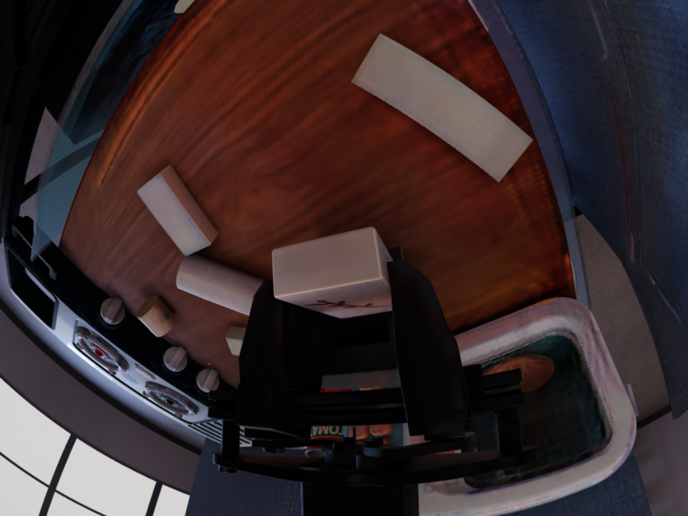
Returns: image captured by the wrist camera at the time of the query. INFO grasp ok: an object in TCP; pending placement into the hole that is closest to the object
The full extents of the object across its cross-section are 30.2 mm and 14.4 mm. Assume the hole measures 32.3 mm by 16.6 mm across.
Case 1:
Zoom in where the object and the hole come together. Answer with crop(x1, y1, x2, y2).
crop(240, 180, 470, 410)
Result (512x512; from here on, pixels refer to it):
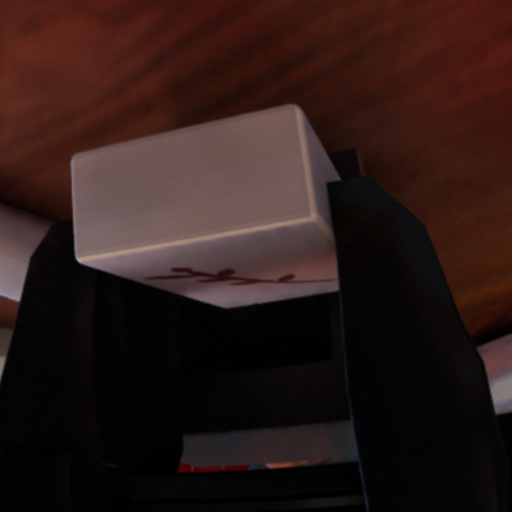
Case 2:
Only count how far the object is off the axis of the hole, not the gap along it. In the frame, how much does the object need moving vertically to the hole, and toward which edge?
10.9 mm, toward the bottom edge
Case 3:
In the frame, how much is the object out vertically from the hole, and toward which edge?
10.9 mm, toward the top edge
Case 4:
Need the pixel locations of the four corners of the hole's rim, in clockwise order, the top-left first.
(180, 303), (327, 282), (333, 360), (178, 377)
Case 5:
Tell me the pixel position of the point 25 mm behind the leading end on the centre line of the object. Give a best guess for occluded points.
(259, 239)
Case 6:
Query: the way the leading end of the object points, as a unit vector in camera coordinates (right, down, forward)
[0.30, 0.27, 0.91]
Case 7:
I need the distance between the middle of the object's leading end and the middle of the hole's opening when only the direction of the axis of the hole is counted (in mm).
6.7
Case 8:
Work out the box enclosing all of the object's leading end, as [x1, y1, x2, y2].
[216, 213, 372, 309]
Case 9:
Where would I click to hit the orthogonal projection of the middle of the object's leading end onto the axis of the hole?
(242, 320)
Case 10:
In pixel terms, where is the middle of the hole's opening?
(252, 330)
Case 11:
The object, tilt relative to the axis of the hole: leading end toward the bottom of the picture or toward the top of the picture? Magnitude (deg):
14 deg up
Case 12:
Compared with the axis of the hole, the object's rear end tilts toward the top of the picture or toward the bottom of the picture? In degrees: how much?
14 deg down
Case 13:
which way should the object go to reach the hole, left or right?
left
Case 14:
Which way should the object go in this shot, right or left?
It should go left.
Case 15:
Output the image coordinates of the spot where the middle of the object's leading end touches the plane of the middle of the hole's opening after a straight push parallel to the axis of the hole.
(300, 275)
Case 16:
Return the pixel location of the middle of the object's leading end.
(292, 262)
